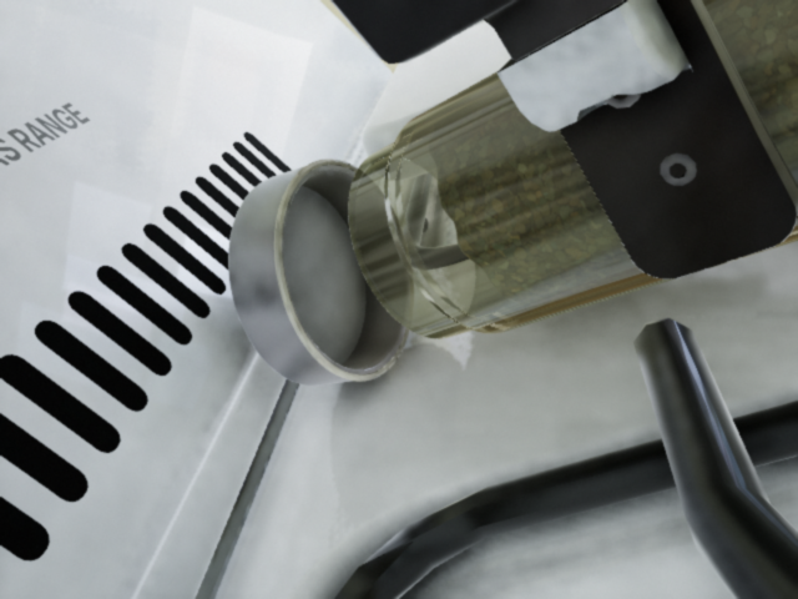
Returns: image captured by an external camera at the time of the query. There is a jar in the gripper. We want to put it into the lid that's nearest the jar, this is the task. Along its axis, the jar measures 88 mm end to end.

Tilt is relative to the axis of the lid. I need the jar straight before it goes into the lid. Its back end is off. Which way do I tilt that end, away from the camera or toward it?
Away from the camera.
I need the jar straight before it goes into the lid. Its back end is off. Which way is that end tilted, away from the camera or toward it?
Toward the camera.
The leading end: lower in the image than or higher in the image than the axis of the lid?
higher
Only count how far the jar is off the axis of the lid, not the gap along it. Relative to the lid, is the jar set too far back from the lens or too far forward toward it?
Too far back from the lens, 7.5 mm.
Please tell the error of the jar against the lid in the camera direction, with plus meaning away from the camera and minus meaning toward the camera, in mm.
+7.5 mm
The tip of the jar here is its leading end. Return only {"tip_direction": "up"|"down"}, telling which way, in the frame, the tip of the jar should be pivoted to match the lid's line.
{"tip_direction": "up"}
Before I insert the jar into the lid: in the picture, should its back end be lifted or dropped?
Dropped
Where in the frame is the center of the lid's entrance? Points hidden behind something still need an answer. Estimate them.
(352, 268)
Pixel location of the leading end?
(418, 243)
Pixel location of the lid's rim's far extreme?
(404, 256)
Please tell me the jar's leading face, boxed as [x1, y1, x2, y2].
[346, 150, 478, 339]
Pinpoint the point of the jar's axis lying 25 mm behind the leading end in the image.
(520, 199)
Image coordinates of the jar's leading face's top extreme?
(385, 149)
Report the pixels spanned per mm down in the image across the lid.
4.9
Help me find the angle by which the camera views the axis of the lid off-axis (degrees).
55.1
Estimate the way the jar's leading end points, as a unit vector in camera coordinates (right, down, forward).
[-0.73, 0.28, 0.62]
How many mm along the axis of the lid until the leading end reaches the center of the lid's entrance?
11.9 mm
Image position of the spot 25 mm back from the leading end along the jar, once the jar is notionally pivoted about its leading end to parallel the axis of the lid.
(531, 216)
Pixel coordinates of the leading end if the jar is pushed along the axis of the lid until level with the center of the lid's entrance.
(370, 254)
